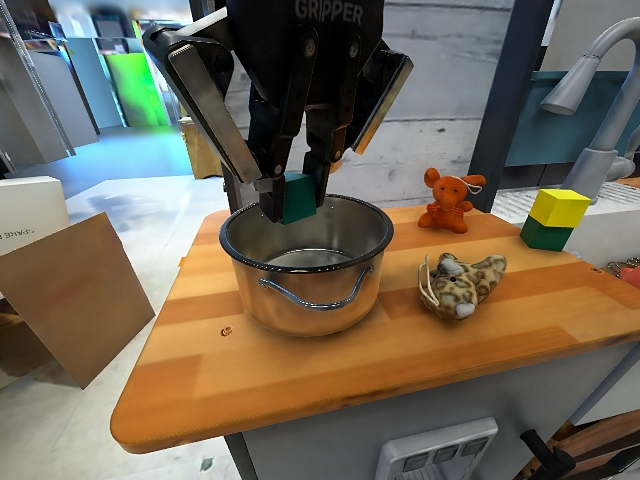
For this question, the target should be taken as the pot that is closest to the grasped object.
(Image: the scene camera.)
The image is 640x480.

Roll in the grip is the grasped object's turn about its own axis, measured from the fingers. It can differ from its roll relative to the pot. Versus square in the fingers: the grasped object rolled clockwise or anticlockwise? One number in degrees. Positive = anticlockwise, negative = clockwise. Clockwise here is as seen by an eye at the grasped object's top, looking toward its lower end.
0
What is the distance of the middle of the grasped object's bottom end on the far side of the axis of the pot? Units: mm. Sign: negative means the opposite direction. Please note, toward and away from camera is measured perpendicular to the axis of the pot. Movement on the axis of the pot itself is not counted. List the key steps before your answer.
Lower end at [290, 215], pot at [307, 220]
Gap along the axis ≈ 4.1 mm
Pushed straight in, it lands at [290, 220]
Its miss has a component of 1.6 px further from the camera
Scale that way ≈ 0.55 px/mm
Offset = 1.6 / 0.55 = 2.9 mm
Final answer: 2.9
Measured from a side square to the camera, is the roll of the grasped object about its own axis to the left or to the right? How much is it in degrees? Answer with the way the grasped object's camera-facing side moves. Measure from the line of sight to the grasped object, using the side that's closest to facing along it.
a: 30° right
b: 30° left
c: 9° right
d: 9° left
a
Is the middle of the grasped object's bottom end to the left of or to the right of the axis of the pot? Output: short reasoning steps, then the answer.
Lower end at [290, 215], pot at [307, 220]
Gap along the axis ≈ 4.1 mm
Pushed straight in, it lands at [290, 220]
Its miss has a component of 16.4 px to the left
Scale that way ≈ 1.3 px/mm
Offset = 16.4 / 1.3 = 12.6 mm
Final answer: left
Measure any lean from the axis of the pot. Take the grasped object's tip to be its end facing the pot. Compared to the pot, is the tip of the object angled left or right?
Right.
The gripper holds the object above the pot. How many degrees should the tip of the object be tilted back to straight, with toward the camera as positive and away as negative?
-5°
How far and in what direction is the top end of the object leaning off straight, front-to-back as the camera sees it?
5° away from the camera
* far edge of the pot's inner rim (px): [303, 194]
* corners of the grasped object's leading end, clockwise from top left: [264, 216], [295, 206], [317, 214], [284, 225]
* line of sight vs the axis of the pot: 65°
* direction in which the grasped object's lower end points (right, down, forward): [0.09, 0.90, 0.43]
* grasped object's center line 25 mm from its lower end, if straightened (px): [287, 183]
